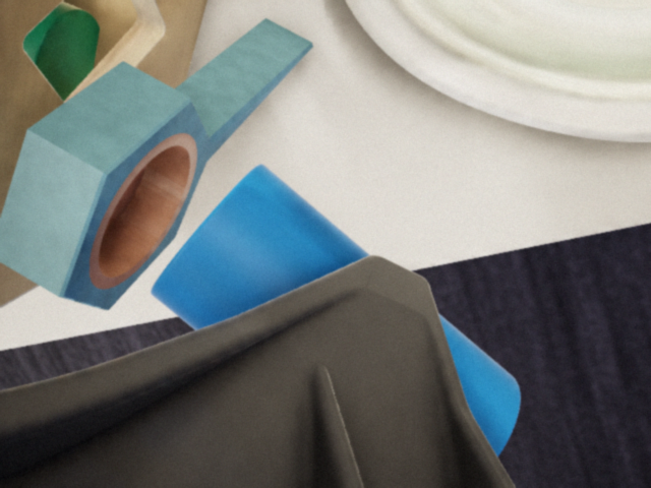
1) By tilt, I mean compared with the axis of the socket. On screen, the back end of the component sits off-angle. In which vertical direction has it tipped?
Down
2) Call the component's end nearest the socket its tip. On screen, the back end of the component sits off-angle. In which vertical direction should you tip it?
Up
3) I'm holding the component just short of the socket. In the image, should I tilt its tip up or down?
Down
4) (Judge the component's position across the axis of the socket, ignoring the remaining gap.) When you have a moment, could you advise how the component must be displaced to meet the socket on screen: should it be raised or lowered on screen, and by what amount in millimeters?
Lowered, 3 mm
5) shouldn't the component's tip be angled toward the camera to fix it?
no
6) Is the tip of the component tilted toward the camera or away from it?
toward
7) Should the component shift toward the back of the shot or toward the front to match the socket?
Toward the back
